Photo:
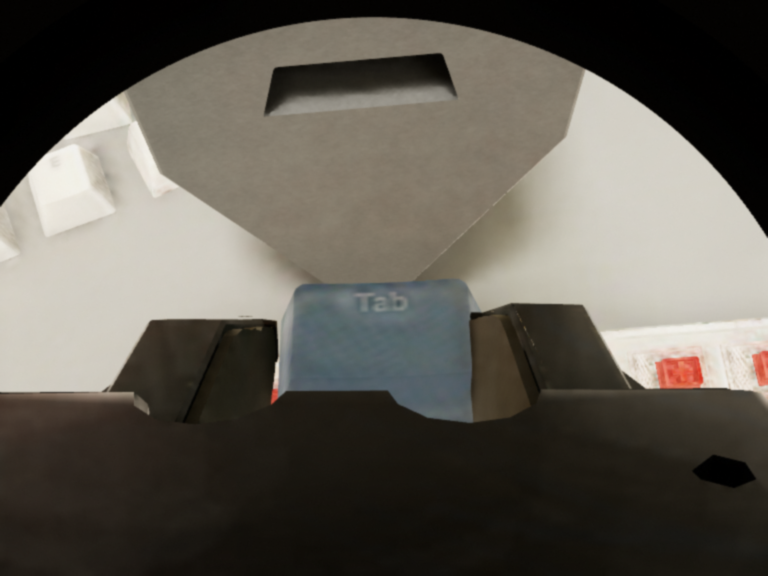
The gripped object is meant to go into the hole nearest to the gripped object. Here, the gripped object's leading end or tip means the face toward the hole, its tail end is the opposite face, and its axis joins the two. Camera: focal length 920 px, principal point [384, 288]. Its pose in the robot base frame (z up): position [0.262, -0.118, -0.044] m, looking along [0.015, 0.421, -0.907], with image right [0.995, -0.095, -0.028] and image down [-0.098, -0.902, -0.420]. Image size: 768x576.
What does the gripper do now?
Tilt the gripped object's tail end 3° to the right and 10° further from the camera, pivoting on its leading end. Shift the gripped object 2.2 mm nearer to the camera. Then slide it straight in.
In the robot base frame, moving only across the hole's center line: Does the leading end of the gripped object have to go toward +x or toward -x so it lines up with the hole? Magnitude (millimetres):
+x, 0.1 mm
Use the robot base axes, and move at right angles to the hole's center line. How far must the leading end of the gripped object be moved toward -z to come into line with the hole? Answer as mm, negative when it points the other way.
-2.2
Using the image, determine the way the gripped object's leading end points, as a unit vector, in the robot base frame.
[0.06, 0.98, -0.17]
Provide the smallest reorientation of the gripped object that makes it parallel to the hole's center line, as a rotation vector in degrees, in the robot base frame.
[10, 0, 3]
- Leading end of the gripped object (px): [380, 294]
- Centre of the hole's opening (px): [359, 85]
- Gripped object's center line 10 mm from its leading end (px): [383, 358]
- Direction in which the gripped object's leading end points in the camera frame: [-0.03, -0.82, 0.57]
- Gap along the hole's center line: 33.1 mm
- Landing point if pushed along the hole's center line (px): [360, 94]
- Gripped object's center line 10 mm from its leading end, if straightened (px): [388, 364]
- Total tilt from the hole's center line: 10°
